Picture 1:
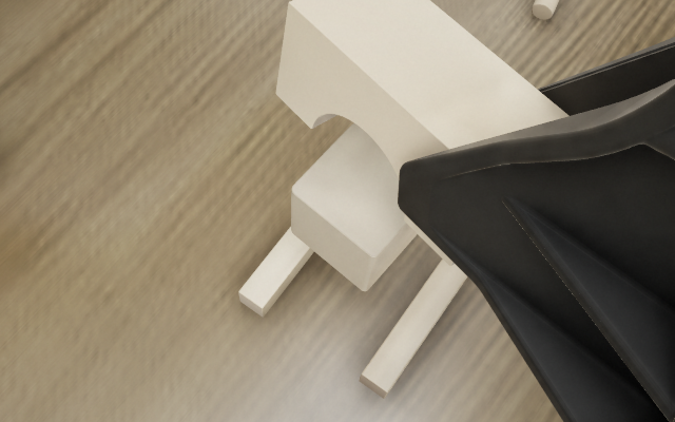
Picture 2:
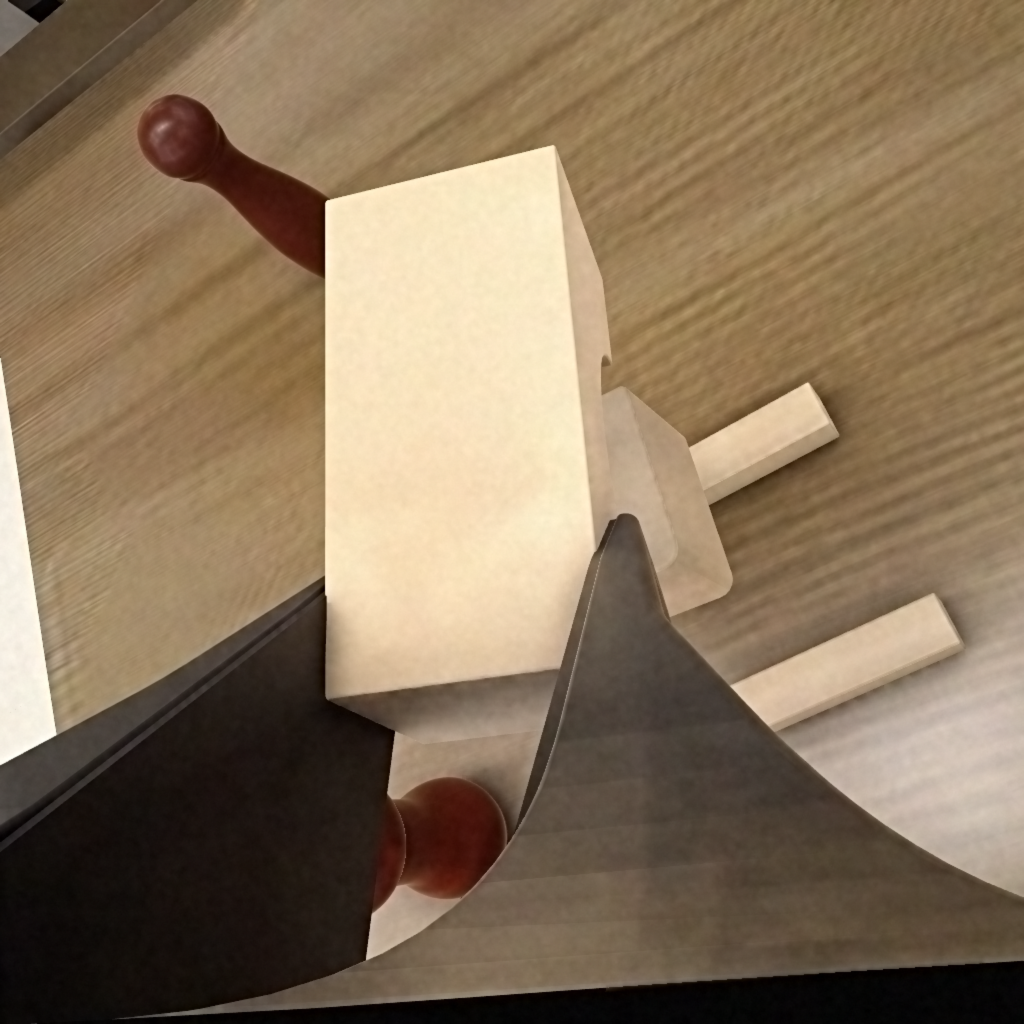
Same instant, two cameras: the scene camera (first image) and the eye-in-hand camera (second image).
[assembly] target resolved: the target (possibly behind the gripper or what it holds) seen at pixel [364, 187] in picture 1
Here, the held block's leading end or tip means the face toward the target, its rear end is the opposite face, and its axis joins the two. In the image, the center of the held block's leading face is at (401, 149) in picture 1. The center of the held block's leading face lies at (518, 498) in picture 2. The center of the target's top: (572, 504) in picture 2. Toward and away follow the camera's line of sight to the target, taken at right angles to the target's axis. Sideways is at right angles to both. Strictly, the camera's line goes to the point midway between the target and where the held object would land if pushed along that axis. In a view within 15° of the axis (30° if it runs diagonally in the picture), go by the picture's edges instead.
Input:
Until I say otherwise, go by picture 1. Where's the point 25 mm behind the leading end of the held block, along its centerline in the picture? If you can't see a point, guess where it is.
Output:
(426, 74)

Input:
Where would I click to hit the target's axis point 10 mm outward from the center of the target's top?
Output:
(367, 171)

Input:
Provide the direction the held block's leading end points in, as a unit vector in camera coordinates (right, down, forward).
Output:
[-0.16, 0.59, 0.79]

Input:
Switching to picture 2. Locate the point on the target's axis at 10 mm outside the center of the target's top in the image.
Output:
(544, 490)

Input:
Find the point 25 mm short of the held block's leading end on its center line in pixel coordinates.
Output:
(459, 416)

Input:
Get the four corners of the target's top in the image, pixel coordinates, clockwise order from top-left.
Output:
(473, 454), (624, 383), (684, 561), (519, 627)

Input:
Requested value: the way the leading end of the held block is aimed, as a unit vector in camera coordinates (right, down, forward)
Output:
[0.27, 0.35, 0.90]

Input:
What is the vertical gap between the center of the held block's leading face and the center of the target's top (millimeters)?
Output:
27 mm

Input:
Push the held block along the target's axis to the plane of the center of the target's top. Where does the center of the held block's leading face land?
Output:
(598, 537)

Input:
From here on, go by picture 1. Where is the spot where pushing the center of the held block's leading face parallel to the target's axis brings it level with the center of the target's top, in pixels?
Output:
(388, 196)

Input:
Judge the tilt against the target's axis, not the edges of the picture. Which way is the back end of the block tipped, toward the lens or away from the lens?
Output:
Away from the lens

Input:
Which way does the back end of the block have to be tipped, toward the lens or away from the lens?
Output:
Toward the lens

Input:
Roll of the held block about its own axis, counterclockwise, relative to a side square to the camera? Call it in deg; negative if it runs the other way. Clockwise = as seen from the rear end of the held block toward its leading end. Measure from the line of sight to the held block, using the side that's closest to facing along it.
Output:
-32

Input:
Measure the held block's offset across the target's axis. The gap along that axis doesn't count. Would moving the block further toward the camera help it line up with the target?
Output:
No

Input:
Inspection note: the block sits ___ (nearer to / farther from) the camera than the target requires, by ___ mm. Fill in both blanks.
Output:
Nearer to, 1 mm

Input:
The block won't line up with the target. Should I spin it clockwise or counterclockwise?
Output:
Spin it 10° counterclockwise.

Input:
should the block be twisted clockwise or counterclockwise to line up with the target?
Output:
counterclockwise

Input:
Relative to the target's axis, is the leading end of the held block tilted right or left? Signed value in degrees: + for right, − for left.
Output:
-3
